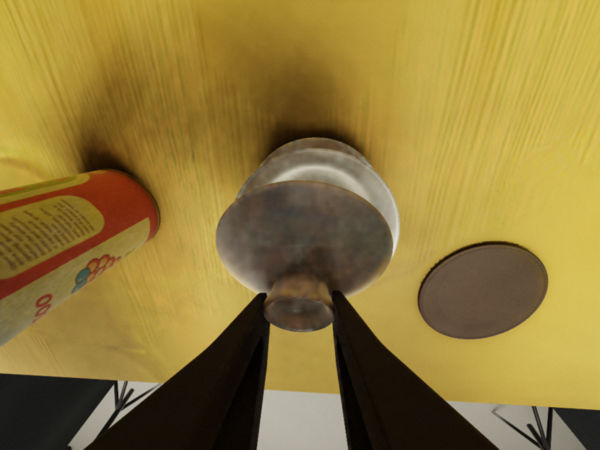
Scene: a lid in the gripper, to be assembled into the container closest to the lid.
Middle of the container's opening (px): (313, 235)
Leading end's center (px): (302, 253)
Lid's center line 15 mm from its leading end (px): (300, 282)
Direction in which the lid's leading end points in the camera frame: [0.06, -0.66, 0.75]
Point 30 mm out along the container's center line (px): (312, 267)
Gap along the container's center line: 22.3 mm
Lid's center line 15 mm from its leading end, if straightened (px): (300, 274)
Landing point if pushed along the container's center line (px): (305, 232)

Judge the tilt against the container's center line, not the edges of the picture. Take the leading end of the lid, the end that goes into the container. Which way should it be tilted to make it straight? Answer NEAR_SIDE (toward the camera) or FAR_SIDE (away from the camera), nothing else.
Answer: FAR_SIDE

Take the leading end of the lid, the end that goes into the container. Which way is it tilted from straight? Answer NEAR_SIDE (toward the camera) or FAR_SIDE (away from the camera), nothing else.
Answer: NEAR_SIDE

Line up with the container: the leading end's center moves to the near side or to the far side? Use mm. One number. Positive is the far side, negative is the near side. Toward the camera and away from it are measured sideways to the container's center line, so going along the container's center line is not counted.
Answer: +1.6

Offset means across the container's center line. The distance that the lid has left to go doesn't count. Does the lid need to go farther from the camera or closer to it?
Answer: Farther from the camera, by 1.6 mm.
